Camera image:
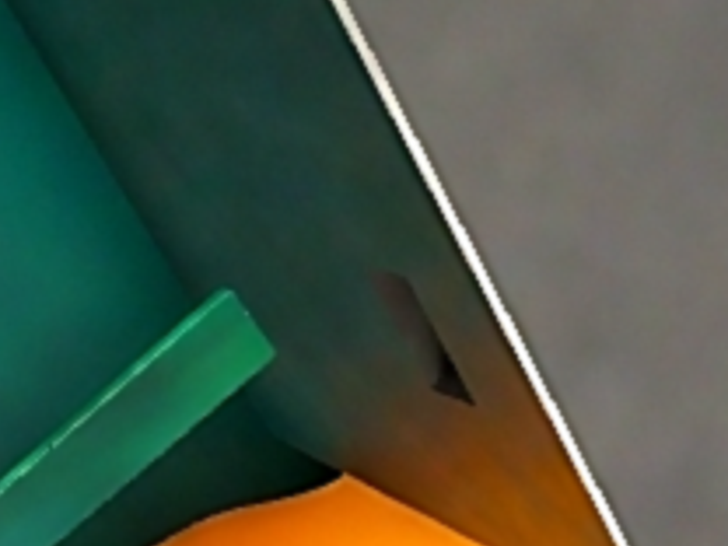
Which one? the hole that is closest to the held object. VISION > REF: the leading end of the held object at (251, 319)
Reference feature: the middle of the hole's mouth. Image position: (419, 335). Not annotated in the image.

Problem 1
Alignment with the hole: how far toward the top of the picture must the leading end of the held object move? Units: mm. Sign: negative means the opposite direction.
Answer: -9.7
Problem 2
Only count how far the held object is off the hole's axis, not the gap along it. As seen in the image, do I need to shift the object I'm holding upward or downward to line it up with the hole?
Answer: downward
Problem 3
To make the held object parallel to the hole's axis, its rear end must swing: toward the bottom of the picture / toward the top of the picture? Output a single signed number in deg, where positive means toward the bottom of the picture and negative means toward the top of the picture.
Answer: -3.9
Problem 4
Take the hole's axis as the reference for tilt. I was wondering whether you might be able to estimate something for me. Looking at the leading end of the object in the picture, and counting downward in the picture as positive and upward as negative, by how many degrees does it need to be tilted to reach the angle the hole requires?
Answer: +3.9°
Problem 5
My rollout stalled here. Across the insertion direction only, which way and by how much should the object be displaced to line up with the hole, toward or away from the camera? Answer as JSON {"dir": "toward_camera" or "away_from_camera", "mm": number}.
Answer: {"dir": "toward_camera", "mm": 7.0}
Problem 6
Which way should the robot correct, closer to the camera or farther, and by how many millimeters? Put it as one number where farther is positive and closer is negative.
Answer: -7.0 mm
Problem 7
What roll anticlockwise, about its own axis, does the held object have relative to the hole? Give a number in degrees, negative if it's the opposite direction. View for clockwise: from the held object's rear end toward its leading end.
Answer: -4.8
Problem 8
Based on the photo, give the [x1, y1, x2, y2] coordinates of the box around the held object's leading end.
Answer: [223, 284, 278, 354]
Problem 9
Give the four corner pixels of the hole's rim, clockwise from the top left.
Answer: (362, 265), (405, 276), (476, 406), (431, 389)
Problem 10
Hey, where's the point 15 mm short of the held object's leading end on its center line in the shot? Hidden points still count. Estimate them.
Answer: (118, 434)
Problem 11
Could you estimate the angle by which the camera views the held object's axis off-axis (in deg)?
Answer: 80.2
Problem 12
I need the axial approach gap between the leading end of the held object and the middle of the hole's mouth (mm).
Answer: 8.0
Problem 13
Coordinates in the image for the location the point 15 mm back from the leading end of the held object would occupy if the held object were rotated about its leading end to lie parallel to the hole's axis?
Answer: (112, 424)
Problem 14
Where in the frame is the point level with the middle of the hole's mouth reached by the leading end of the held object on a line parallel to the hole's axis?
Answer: (327, 262)
